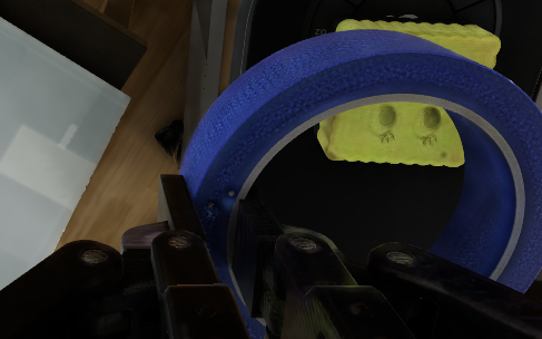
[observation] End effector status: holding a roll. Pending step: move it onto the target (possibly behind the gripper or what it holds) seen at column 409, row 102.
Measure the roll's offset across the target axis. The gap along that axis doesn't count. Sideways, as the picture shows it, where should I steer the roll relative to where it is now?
Further right
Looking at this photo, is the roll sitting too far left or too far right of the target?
It's sitting too far left.
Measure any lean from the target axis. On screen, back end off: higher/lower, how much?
Higher, 3°
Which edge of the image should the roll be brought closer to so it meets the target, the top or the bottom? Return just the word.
top
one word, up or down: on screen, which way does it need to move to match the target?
up
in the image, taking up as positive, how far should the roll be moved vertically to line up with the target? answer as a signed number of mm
+16.7 mm
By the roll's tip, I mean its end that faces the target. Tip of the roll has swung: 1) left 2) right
1
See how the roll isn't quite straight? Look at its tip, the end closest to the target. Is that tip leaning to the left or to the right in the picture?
Left
